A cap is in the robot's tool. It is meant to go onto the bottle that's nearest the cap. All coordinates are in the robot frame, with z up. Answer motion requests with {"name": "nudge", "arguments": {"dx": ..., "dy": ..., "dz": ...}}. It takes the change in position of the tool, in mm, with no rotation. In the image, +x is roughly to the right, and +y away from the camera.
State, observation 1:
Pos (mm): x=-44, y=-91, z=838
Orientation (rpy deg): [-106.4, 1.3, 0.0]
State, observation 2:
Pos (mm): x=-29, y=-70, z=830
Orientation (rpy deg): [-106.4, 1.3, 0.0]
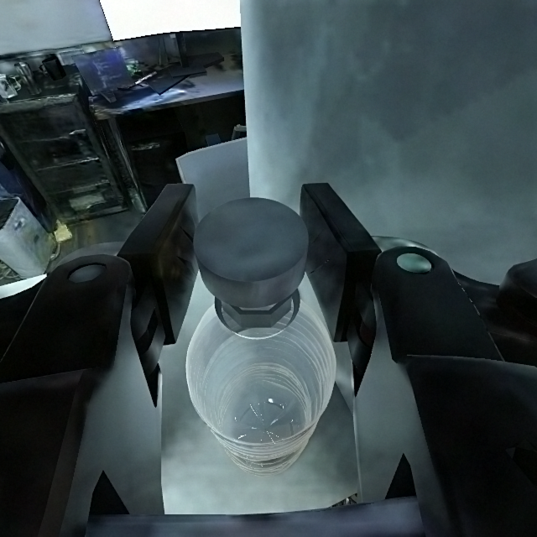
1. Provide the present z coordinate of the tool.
830 mm

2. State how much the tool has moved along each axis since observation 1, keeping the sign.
x=15, y=21, z=-8

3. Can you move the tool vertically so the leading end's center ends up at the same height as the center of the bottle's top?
{"name": "nudge", "arguments": {"dx": 0, "dy": 0, "dz": -12}}
